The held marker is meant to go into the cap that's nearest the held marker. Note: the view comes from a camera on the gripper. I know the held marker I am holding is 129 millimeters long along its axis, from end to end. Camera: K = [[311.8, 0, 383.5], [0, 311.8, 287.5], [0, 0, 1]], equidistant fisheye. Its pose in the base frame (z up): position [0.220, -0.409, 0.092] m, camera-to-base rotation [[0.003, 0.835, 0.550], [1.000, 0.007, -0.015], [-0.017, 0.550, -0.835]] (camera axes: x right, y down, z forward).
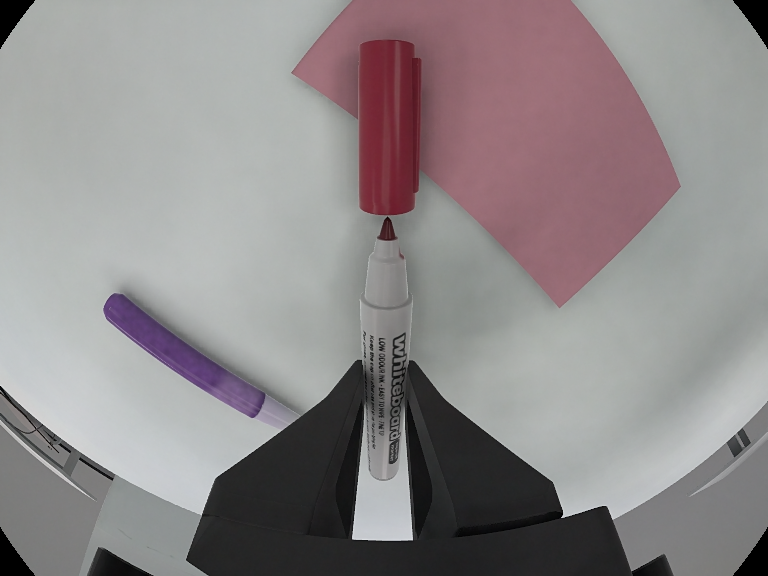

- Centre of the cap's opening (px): (387, 206)
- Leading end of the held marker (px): (387, 216)
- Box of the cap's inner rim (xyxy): [362, 198, 411, 214]
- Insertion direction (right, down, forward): [0.00, -0.83, -0.56]
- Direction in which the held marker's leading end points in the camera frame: [0.01, -0.89, -0.46]
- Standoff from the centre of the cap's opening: 2.5 mm
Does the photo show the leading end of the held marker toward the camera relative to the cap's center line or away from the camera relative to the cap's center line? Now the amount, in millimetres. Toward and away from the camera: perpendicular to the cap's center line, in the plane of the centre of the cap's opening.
Toward, 1.5 mm
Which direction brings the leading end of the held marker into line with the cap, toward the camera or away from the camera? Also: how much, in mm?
Away, 1.5 mm
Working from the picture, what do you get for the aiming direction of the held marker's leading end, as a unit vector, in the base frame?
[-0.99, 0.01, -0.11]
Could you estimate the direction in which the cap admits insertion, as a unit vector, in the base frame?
[-1.00, 0.00, 0.01]
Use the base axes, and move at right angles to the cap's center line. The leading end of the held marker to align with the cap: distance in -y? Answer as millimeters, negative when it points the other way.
0.2
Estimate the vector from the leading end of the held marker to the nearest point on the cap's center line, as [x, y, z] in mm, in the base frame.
[0.0, -0.2, -1.5]
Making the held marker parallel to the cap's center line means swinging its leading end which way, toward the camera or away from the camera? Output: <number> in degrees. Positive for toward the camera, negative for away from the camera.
7
